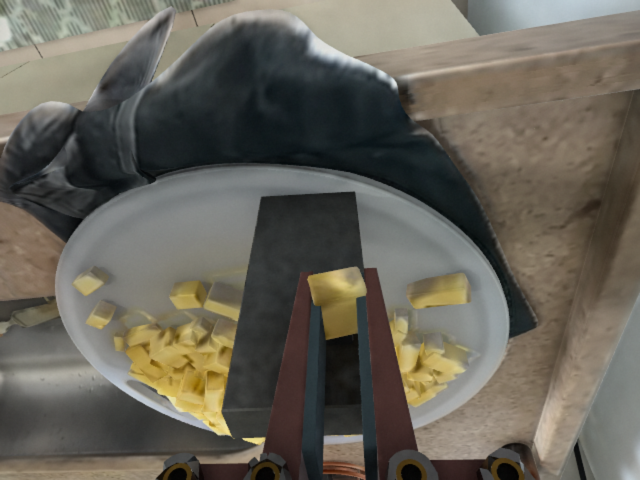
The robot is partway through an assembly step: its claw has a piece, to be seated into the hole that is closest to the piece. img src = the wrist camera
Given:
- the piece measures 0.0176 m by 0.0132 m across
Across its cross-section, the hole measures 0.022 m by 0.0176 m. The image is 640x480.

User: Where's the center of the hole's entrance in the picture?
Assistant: (322, 325)

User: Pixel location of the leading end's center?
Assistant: (339, 322)

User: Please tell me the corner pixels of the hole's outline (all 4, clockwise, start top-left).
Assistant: (294, 308), (350, 306), (353, 344), (291, 347)

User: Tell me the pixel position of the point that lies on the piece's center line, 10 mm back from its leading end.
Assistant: (338, 303)

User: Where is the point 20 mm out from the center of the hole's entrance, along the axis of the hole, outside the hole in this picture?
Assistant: (318, 288)

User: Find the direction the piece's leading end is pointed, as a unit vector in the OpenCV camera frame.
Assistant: [0.06, 0.76, 0.65]

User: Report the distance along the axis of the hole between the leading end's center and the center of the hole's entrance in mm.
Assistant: 7.4 mm

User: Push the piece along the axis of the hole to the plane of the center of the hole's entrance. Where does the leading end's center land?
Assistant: (339, 335)

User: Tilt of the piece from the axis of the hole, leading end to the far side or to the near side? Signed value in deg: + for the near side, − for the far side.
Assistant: 0

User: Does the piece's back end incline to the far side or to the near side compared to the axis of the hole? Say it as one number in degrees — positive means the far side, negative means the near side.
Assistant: 0

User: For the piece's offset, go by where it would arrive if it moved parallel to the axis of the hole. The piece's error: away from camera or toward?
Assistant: Toward the camera.

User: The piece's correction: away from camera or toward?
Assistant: Away from the camera.

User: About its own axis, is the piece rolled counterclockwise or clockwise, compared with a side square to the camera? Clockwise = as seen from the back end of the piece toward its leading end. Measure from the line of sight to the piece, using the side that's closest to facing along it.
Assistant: Counterclockwise

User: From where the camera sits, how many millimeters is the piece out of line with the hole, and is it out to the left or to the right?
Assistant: 6.1 mm, to the right

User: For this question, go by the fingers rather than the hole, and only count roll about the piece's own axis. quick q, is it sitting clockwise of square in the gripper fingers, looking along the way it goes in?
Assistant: no

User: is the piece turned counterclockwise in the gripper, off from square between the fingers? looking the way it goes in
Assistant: yes

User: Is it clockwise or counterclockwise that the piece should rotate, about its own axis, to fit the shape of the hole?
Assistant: Clockwise

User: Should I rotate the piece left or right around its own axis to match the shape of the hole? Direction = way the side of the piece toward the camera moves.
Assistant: Left

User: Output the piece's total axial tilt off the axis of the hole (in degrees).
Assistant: 0°
